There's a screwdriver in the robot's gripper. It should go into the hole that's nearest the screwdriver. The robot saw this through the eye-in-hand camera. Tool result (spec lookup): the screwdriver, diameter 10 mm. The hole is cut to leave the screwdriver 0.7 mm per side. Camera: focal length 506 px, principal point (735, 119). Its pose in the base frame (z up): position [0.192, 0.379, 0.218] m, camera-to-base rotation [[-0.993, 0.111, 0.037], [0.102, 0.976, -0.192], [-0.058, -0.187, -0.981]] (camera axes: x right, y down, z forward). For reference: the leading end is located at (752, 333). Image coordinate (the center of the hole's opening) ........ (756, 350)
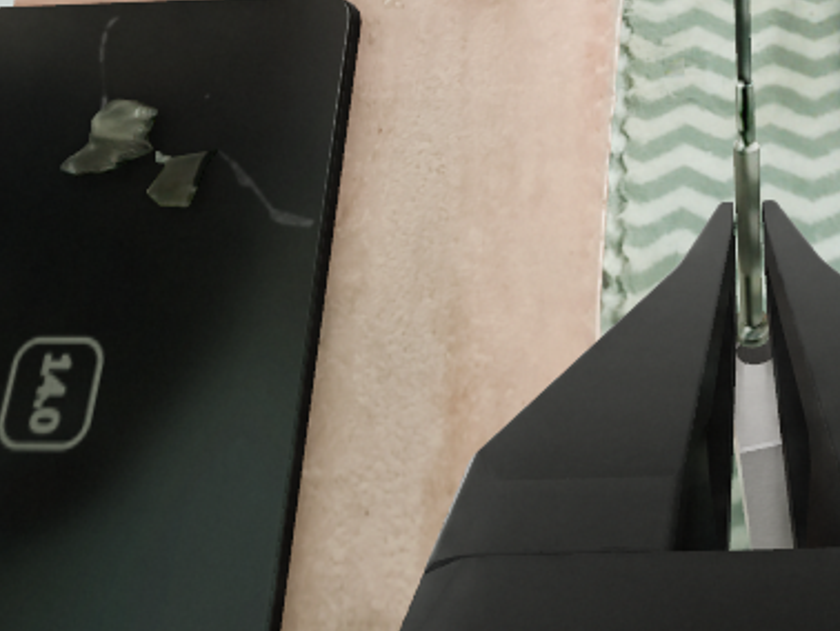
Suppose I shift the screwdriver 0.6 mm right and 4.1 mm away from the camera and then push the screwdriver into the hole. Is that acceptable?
Not yet. Tilt the screwdriver's rear end 4 deg left and 18 deg away from the camera, pivoting on its leading end. Then make that move, and guide it straight in.
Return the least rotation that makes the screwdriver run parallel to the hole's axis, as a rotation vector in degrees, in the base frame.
[18, 2, 4]
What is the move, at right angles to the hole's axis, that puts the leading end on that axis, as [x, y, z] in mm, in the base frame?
[-0.4, -1.6, -3.9]
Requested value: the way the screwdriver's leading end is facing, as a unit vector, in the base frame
[0.08, 0.76, -0.65]
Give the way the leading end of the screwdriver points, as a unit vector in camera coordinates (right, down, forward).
[0.04, 0.87, 0.49]
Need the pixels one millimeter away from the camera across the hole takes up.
2.3
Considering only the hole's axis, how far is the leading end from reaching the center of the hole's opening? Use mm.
8.4 mm
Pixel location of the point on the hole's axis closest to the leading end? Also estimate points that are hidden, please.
(753, 323)
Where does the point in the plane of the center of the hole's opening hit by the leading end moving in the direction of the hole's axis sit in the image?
(755, 360)
